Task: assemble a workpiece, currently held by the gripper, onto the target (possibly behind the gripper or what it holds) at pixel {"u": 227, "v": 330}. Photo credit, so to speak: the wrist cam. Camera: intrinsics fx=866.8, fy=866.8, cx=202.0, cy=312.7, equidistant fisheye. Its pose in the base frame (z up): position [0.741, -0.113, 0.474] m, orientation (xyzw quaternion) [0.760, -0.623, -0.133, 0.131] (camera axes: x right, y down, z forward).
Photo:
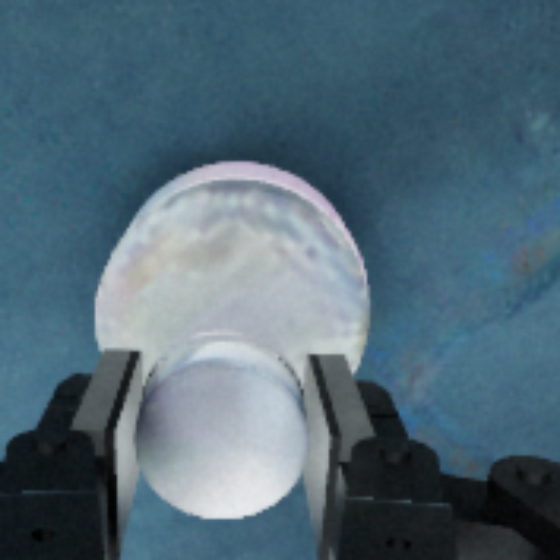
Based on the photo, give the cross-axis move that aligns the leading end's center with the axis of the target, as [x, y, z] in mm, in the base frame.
[4.2, 0.4, 0.0]

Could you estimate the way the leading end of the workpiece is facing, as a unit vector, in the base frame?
[-0.08, -0.02, -1.00]

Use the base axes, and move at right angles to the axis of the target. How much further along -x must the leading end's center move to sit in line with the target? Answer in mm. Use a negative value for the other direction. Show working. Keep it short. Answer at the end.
Move right ≈ 0.3 mm, along [0.17, -0.99, 0.00]
Move farther from the camera ≈ -4.2 mm, along [-0.99, -0.17, 0.00]
x: 0.3 × 0.17 + -4.2 × -0.99 = 4.2 mm
Final answer: -4.2

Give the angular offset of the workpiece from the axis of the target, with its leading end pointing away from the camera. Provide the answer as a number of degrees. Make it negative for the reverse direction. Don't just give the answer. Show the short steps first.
If it were straight, the workpiece would be seen about 27° from end-on
It's seen about 22° from end-on
Its rear end leans 27 - 22 = 5° closer to the camera, so its leading end points farther from the camera
Final answer: +5

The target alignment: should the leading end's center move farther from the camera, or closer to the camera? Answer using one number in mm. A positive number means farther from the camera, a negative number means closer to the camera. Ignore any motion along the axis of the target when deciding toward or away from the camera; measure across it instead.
-4.2

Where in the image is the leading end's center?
(223, 403)

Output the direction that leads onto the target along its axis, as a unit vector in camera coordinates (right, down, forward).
[0.04, -0.37, 0.93]

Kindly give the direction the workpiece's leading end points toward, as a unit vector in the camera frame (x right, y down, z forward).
[0.04, -0.28, 0.96]

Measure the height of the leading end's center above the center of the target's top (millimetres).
25.5

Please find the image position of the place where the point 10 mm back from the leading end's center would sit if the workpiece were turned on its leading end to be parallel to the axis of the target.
(222, 428)

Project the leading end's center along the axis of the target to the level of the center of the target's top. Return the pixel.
(225, 348)

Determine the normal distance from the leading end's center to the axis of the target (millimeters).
4.2
